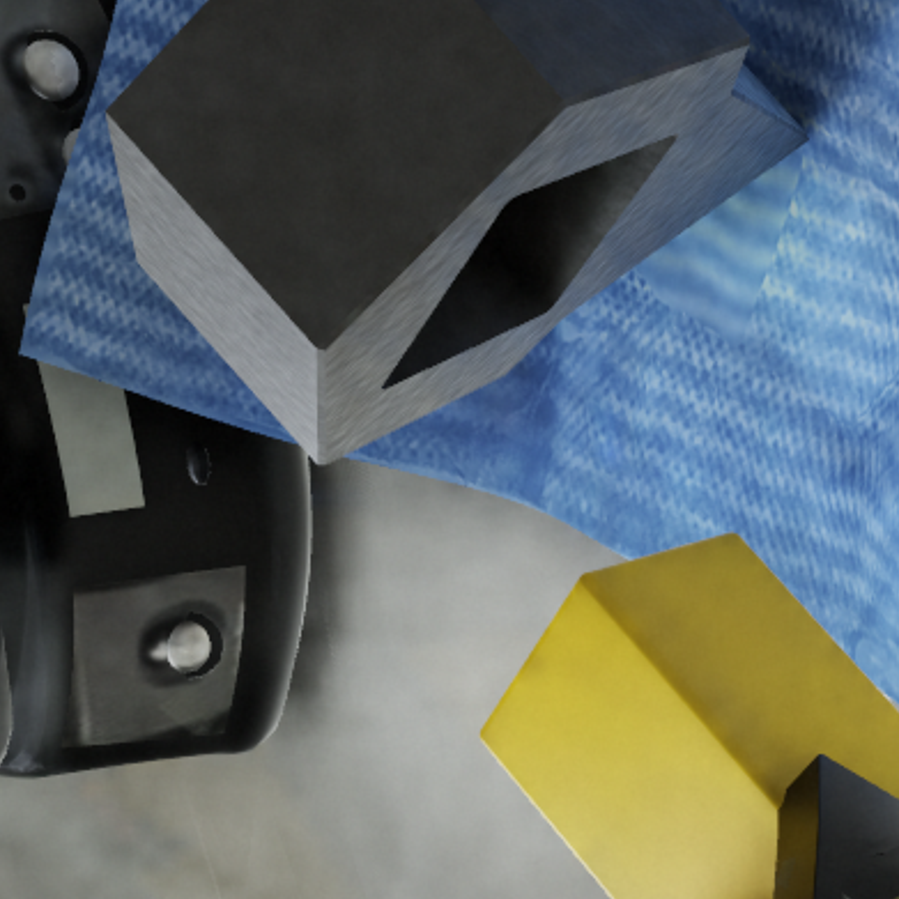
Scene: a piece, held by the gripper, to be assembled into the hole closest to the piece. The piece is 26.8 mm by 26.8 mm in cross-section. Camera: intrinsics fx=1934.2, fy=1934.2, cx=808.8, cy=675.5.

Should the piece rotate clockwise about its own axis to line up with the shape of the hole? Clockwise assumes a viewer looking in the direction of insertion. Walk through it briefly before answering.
Across its leading end, its midline runs from x=553, y=707 to x=661, y=546
Matched to the hole, that would run from x=561, y=704 to x=654, y=549
So it's rolled about 5° clockwise
Answer: No
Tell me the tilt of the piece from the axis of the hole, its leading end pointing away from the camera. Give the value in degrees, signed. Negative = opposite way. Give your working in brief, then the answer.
If it were straight, the piece would be seen about 84° from end-on
It's seen about 70° from end-on
Its rear end leans 84 - 70 = 14° towards the camera, so its leading end points away from the camera
Answer: 14
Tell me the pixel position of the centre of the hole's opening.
x=531, y=261
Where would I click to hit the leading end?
x=605, y=629
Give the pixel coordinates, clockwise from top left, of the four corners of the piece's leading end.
x=579, y=569, x=736, y=525, x=628, y=680, x=471, y=736
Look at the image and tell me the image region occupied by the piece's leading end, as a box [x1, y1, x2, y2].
[471, 525, 736, 736]
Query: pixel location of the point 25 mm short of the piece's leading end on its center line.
x=748, y=794
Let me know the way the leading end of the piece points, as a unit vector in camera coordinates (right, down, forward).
[-0.64, -0.72, 0.26]
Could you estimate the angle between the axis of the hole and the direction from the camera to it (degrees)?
75°
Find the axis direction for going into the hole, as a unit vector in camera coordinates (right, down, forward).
[-0.67, -0.75, 0.02]
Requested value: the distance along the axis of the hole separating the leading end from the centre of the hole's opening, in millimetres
36.9 mm
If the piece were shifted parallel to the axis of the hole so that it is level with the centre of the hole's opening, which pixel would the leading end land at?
x=387, y=385
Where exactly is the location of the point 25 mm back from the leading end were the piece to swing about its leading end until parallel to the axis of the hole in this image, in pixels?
x=754, y=796
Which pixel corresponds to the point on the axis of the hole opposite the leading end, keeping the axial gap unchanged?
x=748, y=503
